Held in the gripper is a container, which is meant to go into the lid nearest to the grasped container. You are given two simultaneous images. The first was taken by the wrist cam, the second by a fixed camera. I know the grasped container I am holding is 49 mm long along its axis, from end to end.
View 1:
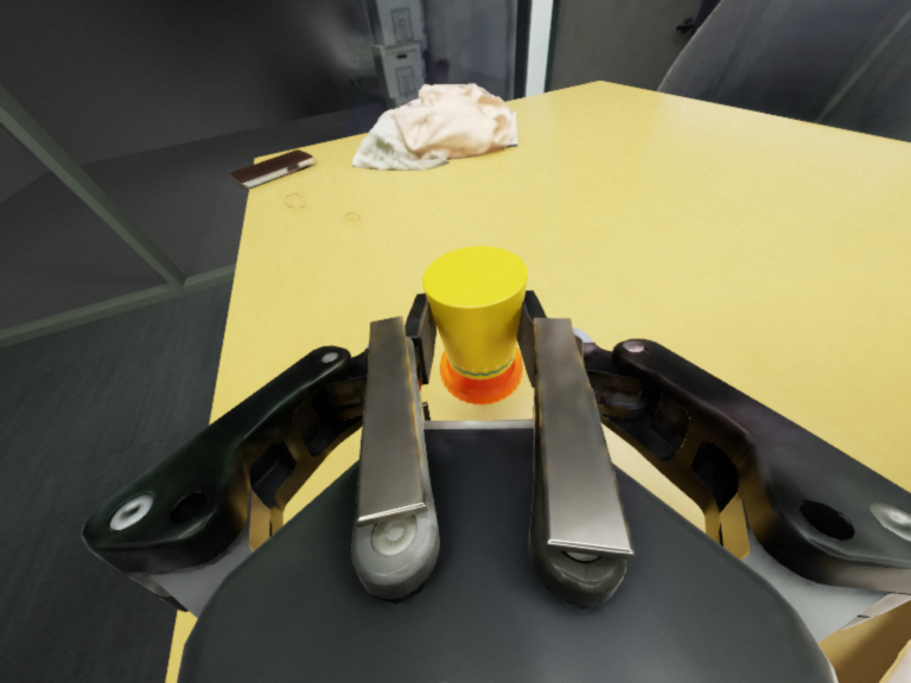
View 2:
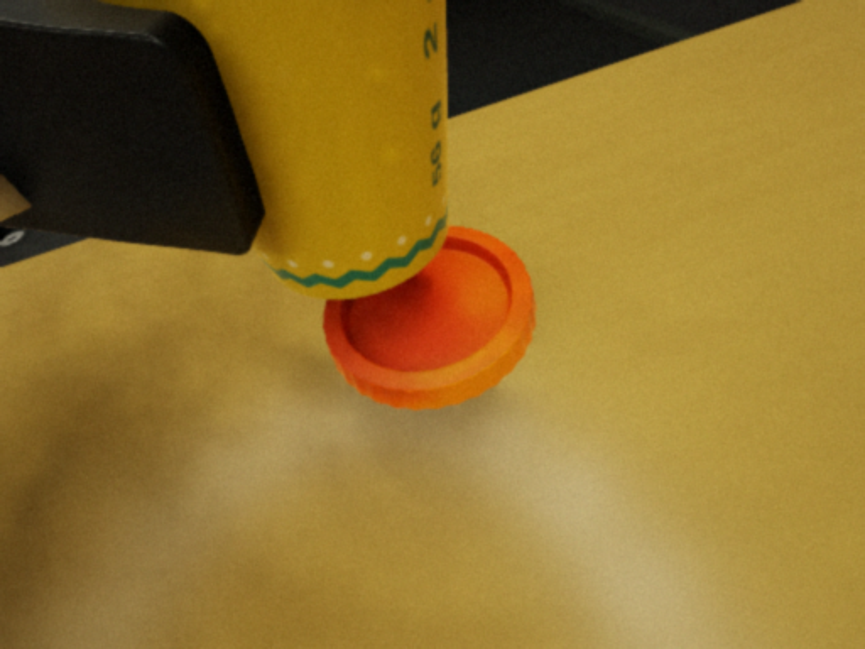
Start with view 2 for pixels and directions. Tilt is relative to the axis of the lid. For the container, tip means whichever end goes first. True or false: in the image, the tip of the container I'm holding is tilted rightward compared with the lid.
False
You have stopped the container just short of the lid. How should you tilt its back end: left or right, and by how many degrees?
Left, 3°
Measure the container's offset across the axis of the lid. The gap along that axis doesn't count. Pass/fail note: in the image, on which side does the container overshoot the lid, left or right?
Left
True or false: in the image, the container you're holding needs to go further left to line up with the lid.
False
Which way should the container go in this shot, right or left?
It should go right.
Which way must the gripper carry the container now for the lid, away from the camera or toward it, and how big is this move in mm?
Toward the camera, 3.1 mm.
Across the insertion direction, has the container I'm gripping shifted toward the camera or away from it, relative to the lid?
It has shifted away from the camera.
